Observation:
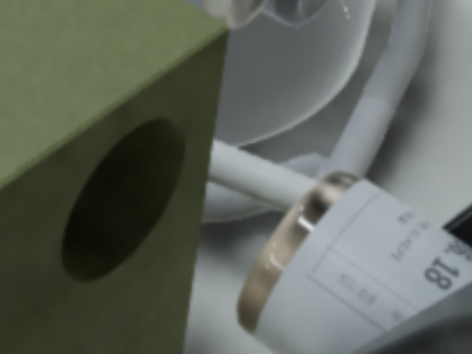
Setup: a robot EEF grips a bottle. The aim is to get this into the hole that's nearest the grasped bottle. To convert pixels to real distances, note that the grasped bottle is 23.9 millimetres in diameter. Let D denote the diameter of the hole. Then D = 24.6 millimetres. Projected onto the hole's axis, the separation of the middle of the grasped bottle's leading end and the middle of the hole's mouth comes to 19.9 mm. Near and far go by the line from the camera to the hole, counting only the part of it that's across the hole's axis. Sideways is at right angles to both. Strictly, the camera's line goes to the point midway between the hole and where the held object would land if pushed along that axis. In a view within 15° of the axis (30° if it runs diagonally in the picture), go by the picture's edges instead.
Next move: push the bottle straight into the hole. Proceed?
No. Swing the bottle's tail end 3° up in the image and 6° toward the camera, pivoting on its leading end. Shift the bottle 6.8 mm down in the image and 3.4 mm toward the camera. Then guide it straight in.
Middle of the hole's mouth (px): (126, 200)
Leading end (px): (287, 242)
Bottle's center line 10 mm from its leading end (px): (356, 292)
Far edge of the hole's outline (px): (158, 220)
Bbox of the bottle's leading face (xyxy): [230, 163, 341, 320]
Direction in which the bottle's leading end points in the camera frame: [-0.73, -0.49, 0.47]
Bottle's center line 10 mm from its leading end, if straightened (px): (357, 287)
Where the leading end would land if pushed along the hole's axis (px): (162, 163)
